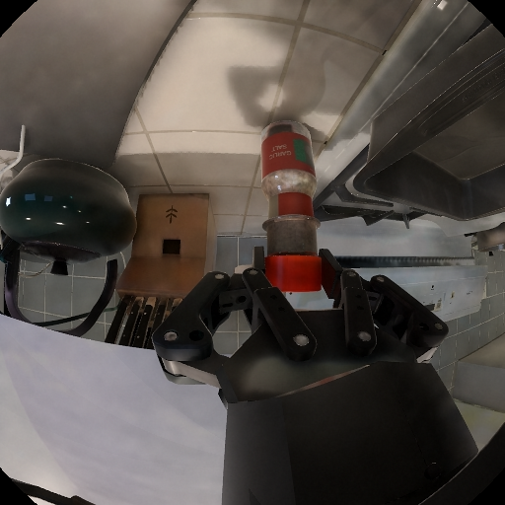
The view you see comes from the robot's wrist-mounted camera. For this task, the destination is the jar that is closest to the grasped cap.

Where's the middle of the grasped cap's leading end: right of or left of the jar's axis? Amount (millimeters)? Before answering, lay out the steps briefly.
Leading end at (292, 258), jar at (292, 256)
Gap along the axis ≈ 1.9 mm
Pushed straight on, it lands at (292, 255)
Its miss has a component of 0.5 px left
Scale that way ≈ 1.36 px/mm
Offset = 0.5 / 1.36 = 0.4 mm
So: 0.4 mm left

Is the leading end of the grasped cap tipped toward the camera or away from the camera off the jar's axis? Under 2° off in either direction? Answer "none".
Toward

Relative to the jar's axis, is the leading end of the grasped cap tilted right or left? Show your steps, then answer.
Leading end at (292, 258)
20 mm back along its center line: (292, 285)
If it were straight, that would be at (292, 285)
The difference has a component of 0.8 px left
At about 1.38 px/mm, that's 0.8 / 1.38 = 0.6 mm
Its tail end leans asin(0.6 / 20) = 2° that way, so its leading end points right
So: Right

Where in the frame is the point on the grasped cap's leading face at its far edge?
(292, 260)

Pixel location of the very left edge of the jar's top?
(267, 256)

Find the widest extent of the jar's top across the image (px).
51

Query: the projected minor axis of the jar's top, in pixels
9

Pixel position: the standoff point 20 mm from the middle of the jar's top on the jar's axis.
(293, 283)

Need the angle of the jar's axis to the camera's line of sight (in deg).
80

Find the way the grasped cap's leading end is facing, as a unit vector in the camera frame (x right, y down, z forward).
[0.02, -0.99, 0.12]
